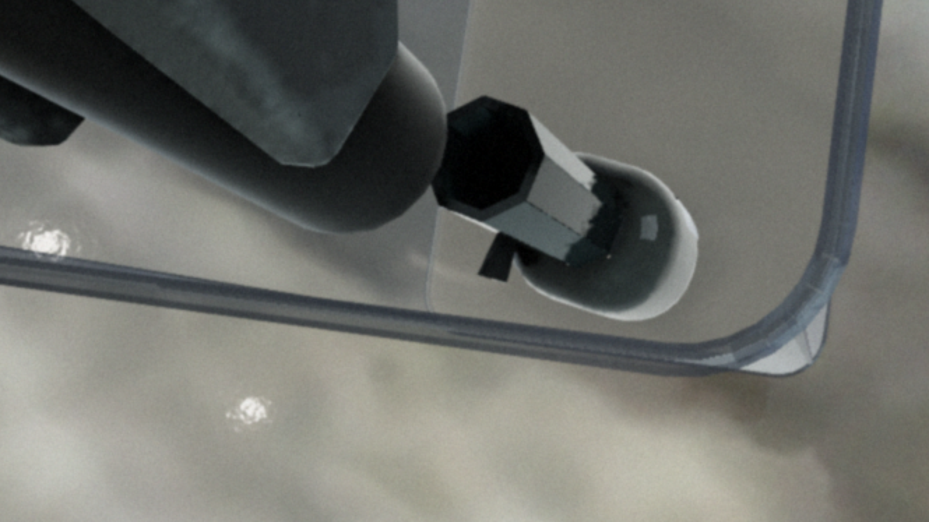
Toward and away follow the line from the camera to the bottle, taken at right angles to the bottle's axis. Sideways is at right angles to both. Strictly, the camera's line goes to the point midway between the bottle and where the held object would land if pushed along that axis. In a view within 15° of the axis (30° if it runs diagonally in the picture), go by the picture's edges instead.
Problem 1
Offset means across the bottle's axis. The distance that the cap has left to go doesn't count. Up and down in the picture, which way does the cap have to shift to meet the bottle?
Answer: Up

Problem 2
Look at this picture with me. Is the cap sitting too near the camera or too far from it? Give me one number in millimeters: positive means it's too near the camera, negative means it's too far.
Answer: -4 mm

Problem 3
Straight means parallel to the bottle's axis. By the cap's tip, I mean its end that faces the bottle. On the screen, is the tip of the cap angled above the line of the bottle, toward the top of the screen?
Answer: No

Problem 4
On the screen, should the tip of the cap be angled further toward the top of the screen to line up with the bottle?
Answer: Yes
